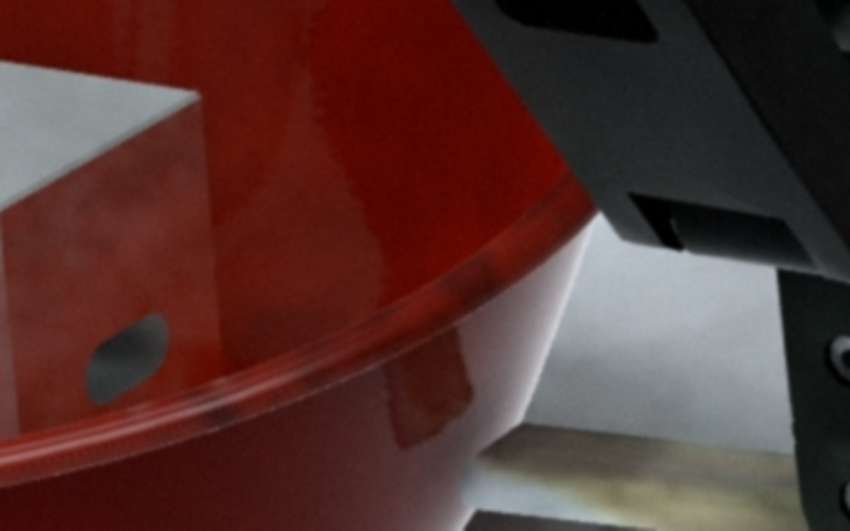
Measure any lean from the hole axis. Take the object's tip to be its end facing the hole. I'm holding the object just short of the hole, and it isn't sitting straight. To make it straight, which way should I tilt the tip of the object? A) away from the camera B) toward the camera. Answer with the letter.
B

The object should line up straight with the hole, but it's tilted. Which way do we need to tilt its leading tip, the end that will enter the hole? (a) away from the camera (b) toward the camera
b

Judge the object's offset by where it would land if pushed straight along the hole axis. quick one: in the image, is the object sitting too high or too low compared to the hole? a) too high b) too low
b

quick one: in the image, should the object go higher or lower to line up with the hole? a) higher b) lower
a

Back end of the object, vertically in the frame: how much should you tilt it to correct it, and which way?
4°, down

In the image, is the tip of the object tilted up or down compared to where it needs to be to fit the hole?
down

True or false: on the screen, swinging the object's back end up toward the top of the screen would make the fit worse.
True
